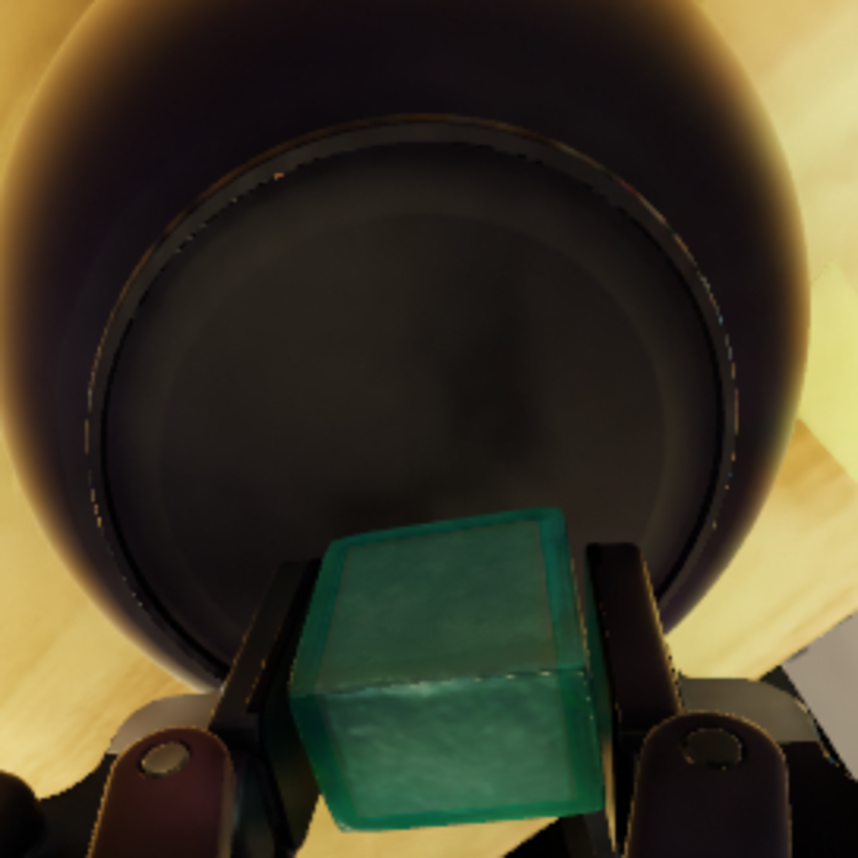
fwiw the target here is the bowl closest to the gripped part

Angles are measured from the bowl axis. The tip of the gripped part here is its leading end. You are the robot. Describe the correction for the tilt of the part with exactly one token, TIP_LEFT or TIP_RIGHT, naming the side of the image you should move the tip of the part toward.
TIP_LEFT

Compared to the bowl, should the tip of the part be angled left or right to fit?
Left.

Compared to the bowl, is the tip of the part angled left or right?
Right.

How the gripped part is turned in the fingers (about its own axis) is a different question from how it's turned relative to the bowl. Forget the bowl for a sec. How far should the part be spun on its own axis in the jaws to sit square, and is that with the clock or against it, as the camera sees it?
6 degrees with the clock

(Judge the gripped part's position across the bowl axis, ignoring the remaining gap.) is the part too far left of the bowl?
no

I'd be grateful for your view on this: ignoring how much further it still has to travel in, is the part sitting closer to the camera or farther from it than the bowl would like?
farther

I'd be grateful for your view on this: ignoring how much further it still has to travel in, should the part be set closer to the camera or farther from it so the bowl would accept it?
closer

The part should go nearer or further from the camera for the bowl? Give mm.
Nearer, 7 mm.
